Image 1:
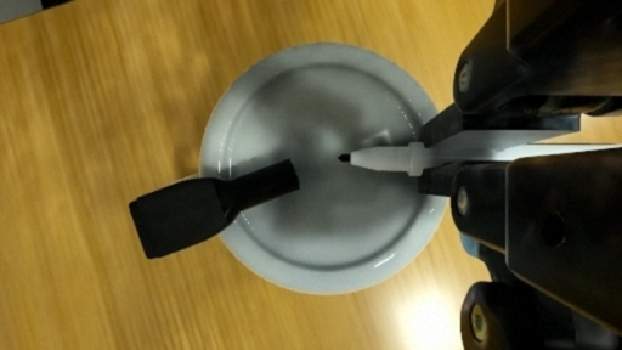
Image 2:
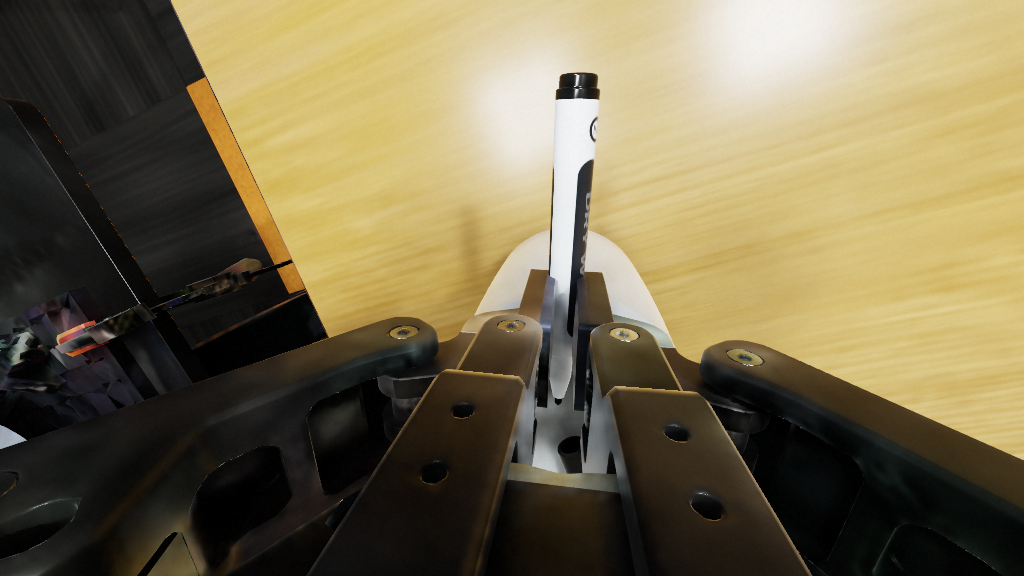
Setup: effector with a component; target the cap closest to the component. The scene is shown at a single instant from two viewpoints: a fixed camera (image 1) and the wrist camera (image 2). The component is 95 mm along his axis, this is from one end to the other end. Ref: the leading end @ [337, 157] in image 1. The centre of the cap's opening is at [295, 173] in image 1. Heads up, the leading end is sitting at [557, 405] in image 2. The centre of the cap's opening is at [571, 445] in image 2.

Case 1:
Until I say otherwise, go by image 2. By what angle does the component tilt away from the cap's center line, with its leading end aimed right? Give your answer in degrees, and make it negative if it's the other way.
-20
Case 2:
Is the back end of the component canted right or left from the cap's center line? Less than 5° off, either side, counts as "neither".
Right
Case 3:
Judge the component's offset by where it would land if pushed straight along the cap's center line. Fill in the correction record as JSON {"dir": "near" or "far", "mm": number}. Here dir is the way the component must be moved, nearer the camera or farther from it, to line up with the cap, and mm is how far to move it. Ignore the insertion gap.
{"dir": "near", "mm": 3.5}
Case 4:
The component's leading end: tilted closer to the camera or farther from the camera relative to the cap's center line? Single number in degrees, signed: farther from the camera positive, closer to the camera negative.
+11
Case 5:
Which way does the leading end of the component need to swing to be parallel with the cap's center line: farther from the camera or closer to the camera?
Closer
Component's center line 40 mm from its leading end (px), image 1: [477, 160]
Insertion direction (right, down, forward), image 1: [-0.94, 0.35, 0.00]
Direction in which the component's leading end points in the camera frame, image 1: [-0.99, -0.02, 0.11]
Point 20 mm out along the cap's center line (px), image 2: [551, 393]
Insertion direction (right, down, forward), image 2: [0.35, 0.91, 0.22]
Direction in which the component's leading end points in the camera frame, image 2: [0.00, 0.92, 0.38]
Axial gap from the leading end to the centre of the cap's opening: 13.1 mm
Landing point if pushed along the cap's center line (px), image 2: [570, 438]
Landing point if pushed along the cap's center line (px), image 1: [296, 173]
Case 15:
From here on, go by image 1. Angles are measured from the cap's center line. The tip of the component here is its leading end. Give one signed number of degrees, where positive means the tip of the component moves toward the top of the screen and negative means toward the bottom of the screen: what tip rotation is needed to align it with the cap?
-22
